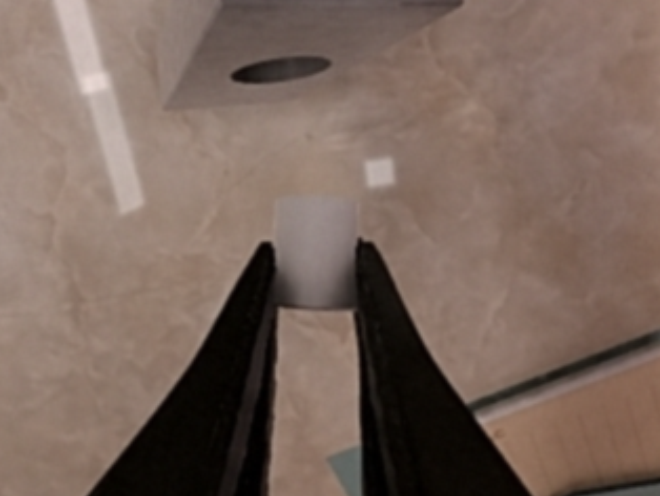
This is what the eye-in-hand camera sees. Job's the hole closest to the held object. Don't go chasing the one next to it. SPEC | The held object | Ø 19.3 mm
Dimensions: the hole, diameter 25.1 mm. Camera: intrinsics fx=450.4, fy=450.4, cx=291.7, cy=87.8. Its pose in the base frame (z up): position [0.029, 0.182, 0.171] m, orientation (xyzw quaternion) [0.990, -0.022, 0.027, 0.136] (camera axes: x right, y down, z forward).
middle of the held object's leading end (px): (317, 203)
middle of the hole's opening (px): (281, 71)
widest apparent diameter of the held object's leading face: 84 px
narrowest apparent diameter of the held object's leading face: 14 px
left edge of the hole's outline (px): (230, 78)
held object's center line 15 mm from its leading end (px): (315, 272)
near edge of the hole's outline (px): (278, 58)
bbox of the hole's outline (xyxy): [230, 56, 331, 83]
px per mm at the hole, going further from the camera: 0.9
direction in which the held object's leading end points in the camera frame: [0.05, -0.91, 0.40]
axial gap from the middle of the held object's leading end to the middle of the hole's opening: 32.5 mm
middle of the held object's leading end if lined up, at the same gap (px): (300, 205)
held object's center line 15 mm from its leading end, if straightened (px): (327, 270)
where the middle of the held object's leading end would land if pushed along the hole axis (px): (296, 68)
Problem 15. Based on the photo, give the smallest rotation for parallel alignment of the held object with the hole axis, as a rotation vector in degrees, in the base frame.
[12, 6, 10]
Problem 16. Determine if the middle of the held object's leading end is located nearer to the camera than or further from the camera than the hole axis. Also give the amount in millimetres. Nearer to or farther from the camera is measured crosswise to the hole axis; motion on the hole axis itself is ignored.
Hard to tell from this view: somewhere between 6.0 mm nearer and 4.0 mm further. A closer look or another angle would help.
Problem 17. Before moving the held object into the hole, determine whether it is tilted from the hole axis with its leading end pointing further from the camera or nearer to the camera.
further
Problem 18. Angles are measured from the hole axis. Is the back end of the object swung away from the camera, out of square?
No
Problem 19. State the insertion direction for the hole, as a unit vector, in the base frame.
[-0.08, 0.89, -0.45]
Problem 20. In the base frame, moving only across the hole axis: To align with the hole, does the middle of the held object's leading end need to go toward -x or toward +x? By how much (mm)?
3.9 mm -x
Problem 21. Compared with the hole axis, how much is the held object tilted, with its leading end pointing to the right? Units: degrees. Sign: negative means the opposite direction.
+11
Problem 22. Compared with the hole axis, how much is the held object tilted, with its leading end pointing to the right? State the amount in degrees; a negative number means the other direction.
+11
